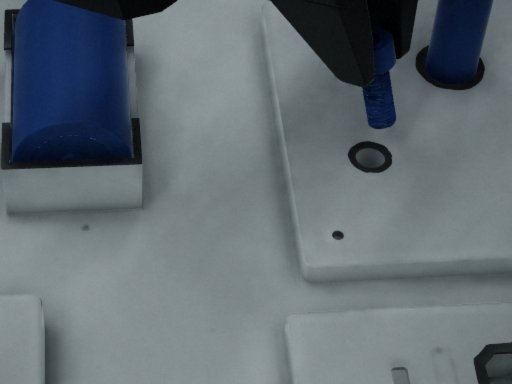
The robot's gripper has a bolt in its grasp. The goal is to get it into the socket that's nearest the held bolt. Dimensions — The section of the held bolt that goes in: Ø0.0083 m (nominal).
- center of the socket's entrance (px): (370, 156)
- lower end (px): (382, 121)
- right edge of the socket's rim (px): (385, 159)
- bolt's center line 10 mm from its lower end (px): (378, 93)
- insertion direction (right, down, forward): [-0.06, 0.66, 0.75]
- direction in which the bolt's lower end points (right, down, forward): [0.18, 0.77, 0.61]
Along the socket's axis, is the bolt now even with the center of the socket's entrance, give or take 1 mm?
no
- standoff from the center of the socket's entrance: 11 mm
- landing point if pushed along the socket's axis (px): (377, 147)
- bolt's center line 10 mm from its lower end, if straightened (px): (387, 97)
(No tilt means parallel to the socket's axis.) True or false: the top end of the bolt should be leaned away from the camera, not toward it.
False
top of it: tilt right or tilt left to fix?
right
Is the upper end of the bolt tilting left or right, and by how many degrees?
Left, 16 degrees
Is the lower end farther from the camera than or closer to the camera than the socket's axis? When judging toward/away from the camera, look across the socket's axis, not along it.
farther
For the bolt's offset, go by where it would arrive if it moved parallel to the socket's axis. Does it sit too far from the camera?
Yes.
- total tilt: 17°
